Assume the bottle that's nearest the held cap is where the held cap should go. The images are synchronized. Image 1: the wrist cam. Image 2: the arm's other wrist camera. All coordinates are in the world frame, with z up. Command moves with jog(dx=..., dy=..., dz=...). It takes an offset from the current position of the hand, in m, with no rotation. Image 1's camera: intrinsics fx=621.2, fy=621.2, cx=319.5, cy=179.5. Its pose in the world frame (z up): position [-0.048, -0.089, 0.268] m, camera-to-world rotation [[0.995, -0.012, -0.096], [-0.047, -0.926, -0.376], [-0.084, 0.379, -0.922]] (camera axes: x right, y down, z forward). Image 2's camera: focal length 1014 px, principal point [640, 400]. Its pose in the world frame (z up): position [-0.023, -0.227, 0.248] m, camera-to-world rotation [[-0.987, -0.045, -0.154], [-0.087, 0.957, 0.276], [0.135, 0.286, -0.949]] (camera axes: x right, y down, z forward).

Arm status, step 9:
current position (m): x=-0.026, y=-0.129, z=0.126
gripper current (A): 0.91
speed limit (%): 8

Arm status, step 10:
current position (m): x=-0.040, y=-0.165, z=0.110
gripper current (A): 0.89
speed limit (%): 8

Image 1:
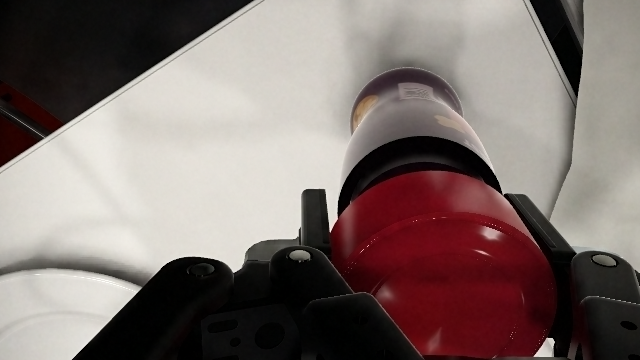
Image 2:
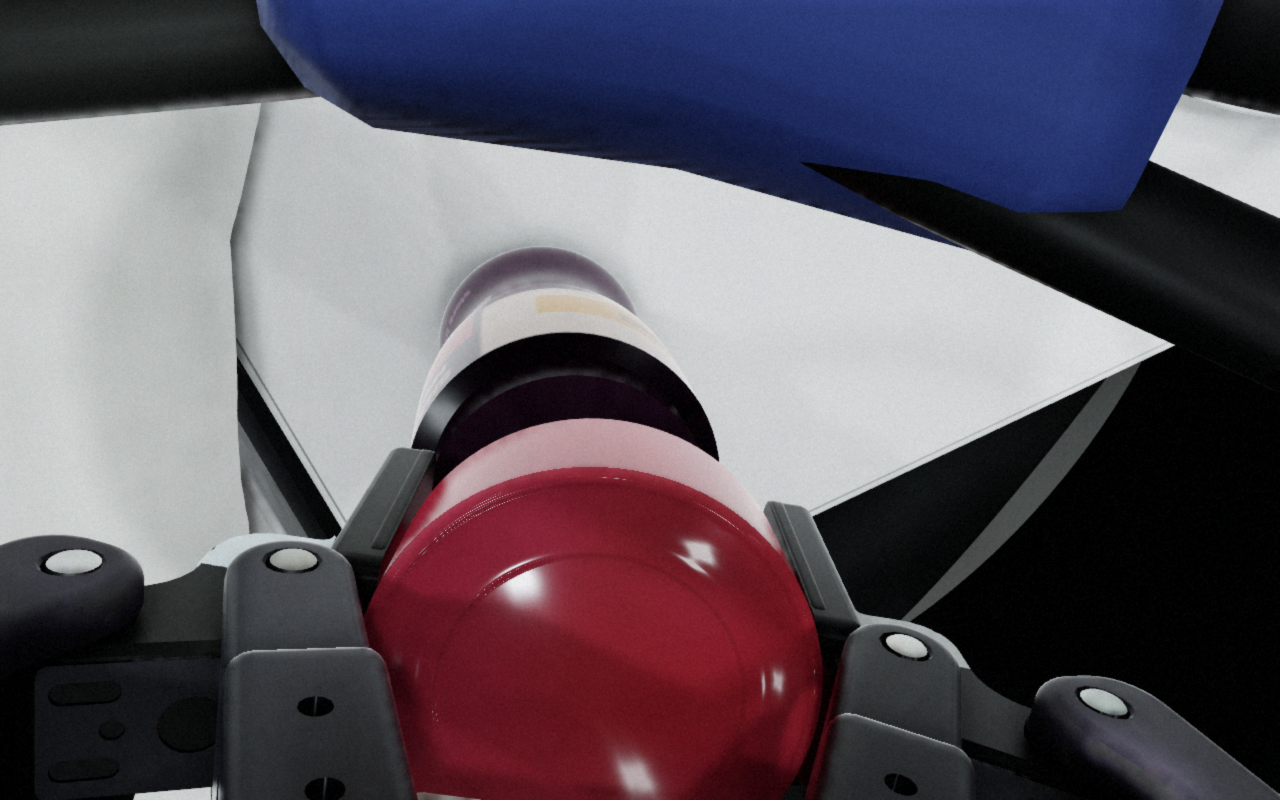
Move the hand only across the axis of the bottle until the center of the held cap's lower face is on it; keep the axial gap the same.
jog(dx=0.001, dy=-0.003, dz=0.000)
